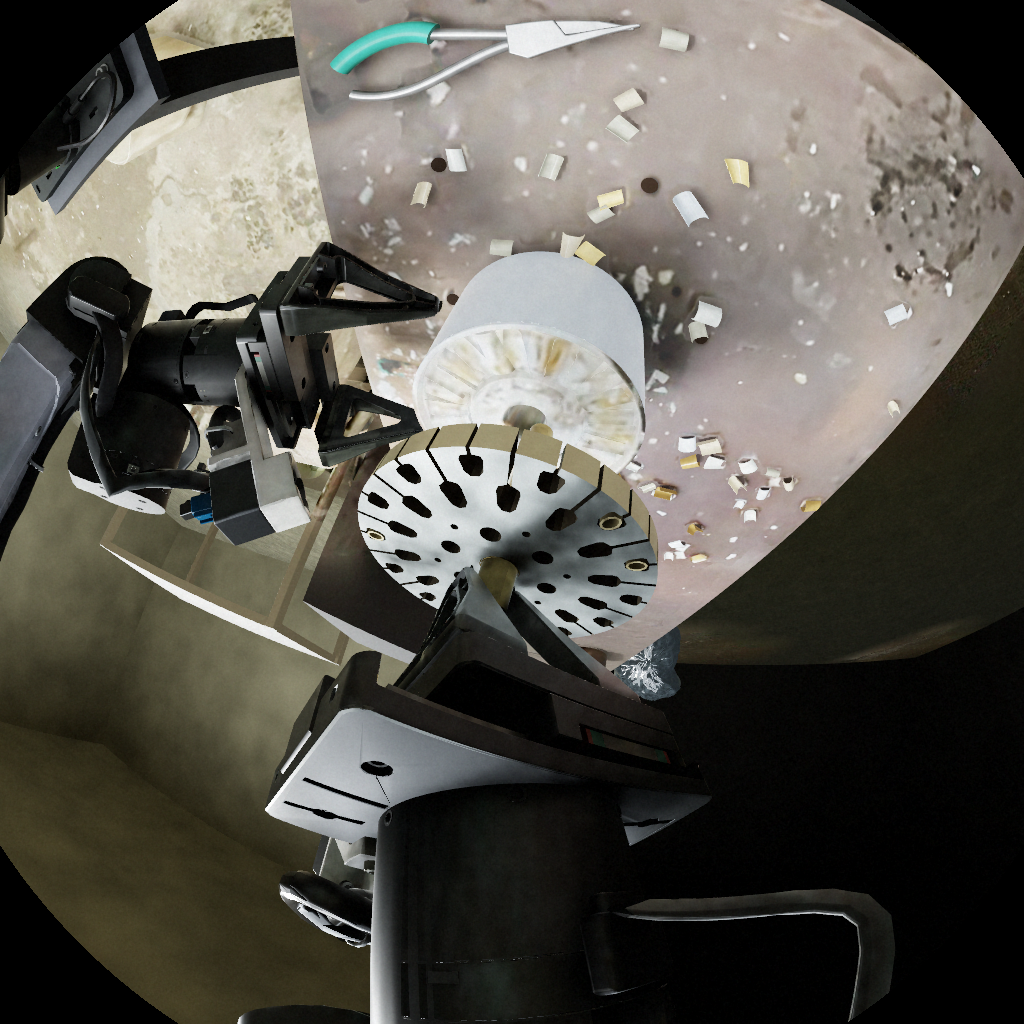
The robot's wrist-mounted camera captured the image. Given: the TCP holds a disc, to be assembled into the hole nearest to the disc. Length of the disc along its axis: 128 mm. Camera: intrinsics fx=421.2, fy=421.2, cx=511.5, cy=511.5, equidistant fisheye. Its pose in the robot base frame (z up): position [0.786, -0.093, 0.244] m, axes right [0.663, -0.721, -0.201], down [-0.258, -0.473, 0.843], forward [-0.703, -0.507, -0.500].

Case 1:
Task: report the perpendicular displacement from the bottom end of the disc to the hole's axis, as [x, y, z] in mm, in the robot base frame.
[-7.2, 7.1, 0.0]
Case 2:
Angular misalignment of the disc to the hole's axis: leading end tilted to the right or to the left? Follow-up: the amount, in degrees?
right, 3 degrees
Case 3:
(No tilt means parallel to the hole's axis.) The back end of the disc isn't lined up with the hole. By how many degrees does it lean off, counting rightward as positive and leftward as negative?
-3°
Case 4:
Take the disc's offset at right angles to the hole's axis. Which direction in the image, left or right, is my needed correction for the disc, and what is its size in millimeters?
Left, 10 mm
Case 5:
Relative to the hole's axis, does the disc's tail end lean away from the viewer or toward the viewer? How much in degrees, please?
toward, 10 degrees
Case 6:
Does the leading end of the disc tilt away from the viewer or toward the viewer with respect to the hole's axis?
away
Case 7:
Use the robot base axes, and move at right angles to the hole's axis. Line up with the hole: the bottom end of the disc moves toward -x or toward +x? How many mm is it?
-x, 7 mm
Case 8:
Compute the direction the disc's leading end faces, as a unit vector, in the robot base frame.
[-0.10, -0.15, -0.98]
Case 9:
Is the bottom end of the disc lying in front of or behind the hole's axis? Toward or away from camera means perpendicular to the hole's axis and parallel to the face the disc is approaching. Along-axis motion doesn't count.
in front
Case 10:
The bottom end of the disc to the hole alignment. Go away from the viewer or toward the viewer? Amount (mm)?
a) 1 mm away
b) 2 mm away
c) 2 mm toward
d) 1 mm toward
b
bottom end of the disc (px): (541, 432)
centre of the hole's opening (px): (525, 421)
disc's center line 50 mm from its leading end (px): (521, 497)
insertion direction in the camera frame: [0.20, -0.84, 0.50]
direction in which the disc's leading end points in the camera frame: [0.24, -0.73, 0.64]
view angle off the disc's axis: 39 degrees
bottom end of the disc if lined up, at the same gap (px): (523, 430)
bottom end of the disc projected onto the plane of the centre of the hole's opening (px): (543, 423)
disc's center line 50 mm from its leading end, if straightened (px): (524, 509)
